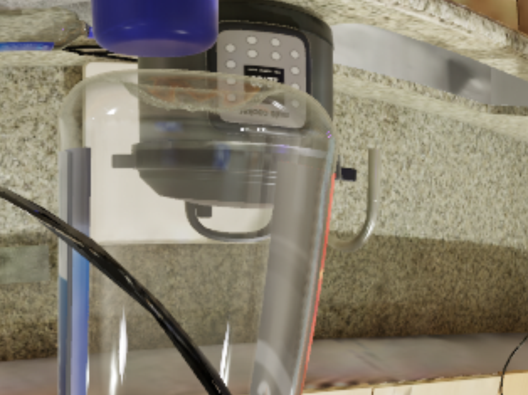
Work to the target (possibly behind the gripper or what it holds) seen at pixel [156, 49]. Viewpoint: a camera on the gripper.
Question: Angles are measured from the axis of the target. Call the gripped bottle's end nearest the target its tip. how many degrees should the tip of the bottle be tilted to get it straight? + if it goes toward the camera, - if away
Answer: -4°

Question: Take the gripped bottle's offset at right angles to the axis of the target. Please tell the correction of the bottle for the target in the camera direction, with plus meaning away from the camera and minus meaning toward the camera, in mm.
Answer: +7 mm

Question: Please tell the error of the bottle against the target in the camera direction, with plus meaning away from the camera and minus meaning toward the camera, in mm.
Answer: -7 mm

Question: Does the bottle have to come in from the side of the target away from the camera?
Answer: No

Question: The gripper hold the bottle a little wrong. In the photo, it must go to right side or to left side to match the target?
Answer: Left side

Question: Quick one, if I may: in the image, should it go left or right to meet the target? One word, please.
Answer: left

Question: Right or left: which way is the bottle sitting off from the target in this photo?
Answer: right

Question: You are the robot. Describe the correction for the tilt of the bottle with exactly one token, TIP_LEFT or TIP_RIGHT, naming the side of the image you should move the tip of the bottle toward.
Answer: TIP_LEFT

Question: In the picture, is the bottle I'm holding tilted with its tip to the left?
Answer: No
